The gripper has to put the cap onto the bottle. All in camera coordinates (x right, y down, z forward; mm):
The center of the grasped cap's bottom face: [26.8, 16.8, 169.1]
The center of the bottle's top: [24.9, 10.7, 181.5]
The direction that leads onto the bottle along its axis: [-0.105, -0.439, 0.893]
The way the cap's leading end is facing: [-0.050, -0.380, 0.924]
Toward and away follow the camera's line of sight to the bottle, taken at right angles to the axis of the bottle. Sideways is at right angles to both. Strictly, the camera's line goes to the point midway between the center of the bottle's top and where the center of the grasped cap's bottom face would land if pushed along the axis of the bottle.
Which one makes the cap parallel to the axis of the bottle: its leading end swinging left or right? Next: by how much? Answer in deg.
Left, 1.3°

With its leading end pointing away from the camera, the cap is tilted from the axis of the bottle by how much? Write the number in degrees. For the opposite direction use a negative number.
4.8

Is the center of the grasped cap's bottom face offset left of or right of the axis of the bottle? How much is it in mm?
0 mm
